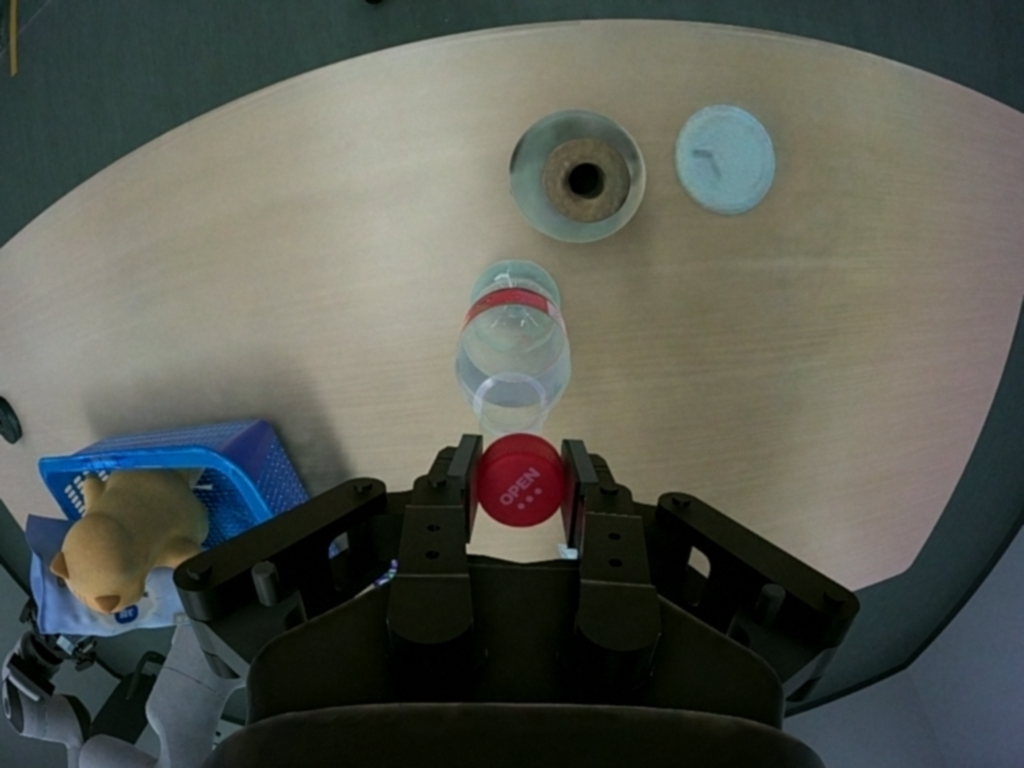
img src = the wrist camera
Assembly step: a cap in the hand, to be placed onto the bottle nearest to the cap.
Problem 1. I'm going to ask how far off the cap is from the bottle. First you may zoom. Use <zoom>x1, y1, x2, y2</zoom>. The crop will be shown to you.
<zoom>410, 330, 620, 540</zoom>
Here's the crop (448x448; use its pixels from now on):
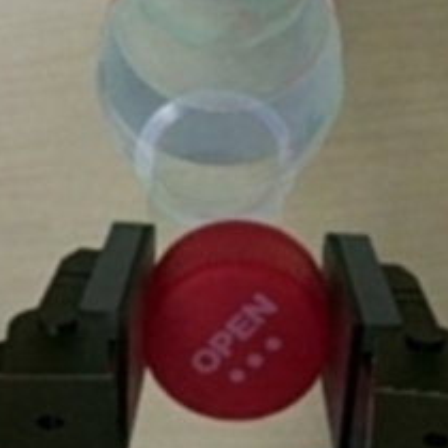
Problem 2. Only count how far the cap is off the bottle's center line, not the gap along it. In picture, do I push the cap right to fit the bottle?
No
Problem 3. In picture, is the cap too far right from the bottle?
Yes
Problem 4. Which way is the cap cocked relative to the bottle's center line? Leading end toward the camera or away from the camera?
Away
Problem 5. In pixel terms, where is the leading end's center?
(236, 301)
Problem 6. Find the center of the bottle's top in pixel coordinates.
(216, 163)
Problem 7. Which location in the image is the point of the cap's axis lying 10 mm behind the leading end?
(236, 332)
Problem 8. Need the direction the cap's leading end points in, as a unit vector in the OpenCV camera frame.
[0.03, -0.29, 0.96]
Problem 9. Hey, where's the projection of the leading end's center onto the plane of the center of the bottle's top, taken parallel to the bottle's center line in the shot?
(237, 166)
